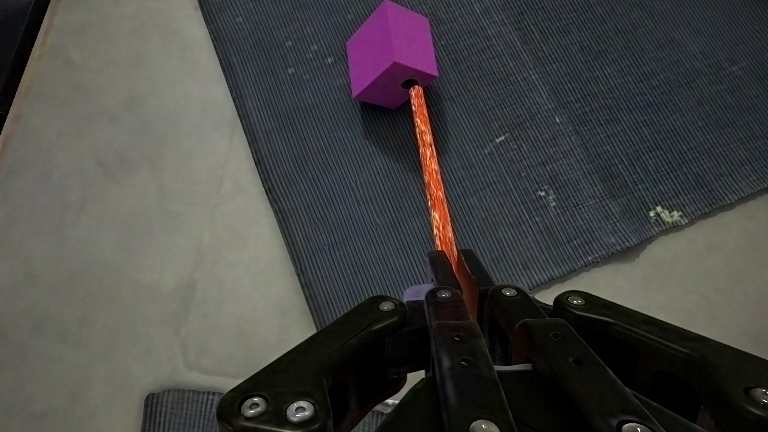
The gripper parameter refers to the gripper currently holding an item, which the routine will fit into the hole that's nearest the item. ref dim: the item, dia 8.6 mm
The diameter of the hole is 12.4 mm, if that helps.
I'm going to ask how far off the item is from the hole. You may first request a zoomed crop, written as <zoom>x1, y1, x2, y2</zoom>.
<zoom>370, 50, 470, 150</zoom>
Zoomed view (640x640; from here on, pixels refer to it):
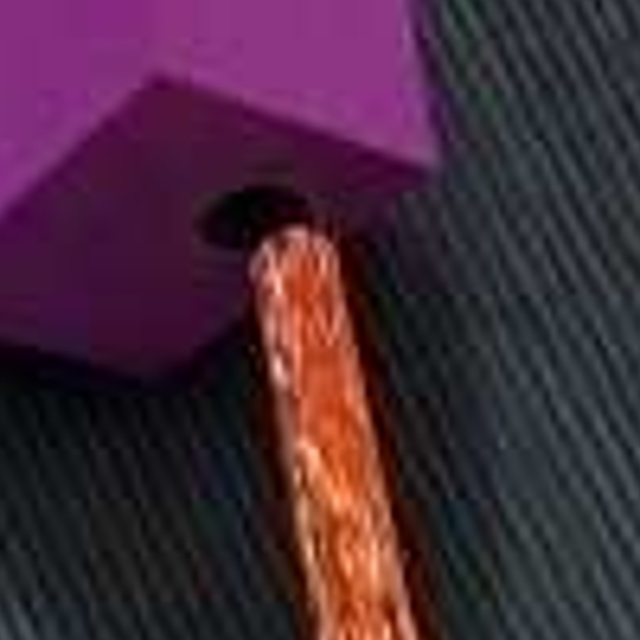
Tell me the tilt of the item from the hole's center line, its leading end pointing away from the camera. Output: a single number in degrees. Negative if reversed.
+28
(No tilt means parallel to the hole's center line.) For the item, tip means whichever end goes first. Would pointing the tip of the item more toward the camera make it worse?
No
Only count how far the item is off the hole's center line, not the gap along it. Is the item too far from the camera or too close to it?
Too close to the camera, by 5.5 mm.
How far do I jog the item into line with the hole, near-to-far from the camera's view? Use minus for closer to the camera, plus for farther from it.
+5.5 mm
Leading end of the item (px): (293, 263)
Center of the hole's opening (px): (254, 219)
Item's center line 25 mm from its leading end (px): (320, 406)
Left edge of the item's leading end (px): (251, 271)
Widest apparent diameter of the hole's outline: 119 px
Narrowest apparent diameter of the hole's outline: 63 px
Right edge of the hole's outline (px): (313, 208)
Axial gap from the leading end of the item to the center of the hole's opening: 8.9 mm
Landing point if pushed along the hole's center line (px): (281, 185)
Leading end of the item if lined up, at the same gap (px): (266, 296)
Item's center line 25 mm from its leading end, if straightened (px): (328, 488)
